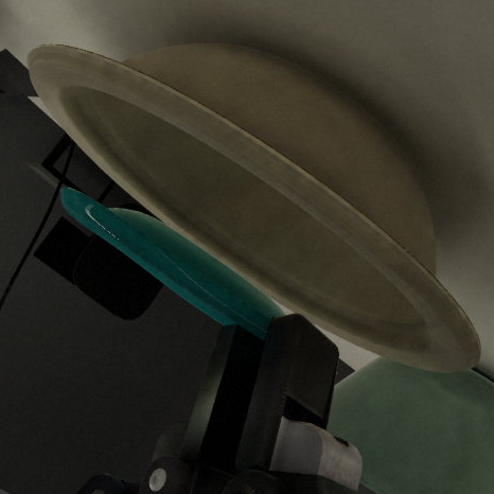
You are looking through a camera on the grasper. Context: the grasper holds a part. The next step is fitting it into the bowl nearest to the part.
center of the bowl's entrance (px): [227, 235]
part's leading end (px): [211, 264]
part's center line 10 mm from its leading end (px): [192, 290]
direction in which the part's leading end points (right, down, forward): [0.58, -0.77, 0.27]
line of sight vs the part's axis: 85°
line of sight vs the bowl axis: 81°
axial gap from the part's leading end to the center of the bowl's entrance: 9 mm
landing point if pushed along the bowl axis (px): [227, 241]
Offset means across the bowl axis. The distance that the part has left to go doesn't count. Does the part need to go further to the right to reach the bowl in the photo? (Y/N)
N
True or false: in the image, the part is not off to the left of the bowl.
True
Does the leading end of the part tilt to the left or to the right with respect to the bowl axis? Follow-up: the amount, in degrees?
0°
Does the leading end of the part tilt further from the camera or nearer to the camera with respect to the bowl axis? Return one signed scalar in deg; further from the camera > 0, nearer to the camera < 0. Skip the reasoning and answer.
0
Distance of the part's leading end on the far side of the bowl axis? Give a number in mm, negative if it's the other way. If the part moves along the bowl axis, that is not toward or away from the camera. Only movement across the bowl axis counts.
8
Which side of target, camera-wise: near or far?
Far.
